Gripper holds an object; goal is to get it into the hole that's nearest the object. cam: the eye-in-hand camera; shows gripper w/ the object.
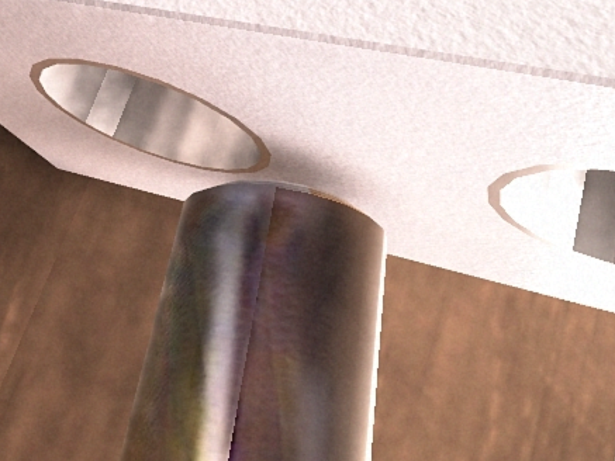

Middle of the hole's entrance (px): (149, 121)
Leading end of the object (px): (285, 209)
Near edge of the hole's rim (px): (150, 80)
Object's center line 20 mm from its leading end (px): (267, 325)
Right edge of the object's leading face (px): (371, 228)
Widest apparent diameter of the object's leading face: 175 px
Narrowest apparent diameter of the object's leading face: 59 px
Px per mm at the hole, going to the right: 5.7
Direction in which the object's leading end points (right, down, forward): [0.19, -0.87, 0.46]
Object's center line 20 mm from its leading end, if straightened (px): (250, 322)
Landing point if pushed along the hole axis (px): (296, 174)

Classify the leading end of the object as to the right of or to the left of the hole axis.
Right

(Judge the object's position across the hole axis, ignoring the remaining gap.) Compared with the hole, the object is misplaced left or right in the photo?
Right

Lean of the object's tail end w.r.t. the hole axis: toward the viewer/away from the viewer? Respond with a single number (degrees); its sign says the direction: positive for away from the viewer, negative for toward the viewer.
-7

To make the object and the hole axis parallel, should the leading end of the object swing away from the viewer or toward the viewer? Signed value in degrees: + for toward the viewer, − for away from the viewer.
7
